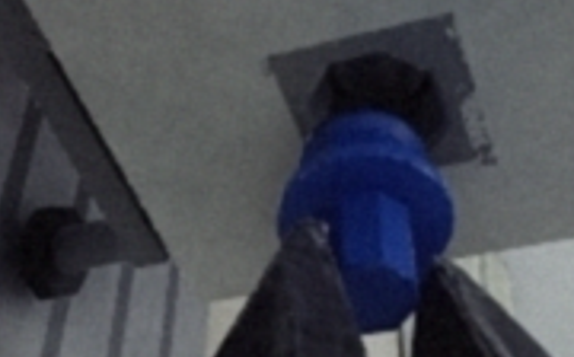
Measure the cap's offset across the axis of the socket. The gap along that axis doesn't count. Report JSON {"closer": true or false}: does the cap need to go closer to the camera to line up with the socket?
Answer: {"closer": true}

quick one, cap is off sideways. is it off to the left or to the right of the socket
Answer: to the left

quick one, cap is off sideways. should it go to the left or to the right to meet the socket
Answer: to the right

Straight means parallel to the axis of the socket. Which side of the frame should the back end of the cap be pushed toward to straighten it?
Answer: Left

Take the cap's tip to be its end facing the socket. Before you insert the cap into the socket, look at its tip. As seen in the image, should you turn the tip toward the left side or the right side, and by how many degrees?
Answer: The right side, 5.2 degrees

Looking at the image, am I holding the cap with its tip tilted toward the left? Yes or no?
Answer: Yes

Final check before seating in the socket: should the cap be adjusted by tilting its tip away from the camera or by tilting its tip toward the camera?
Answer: It should be adjusted by tilting its tip 3.6° toward the camera.
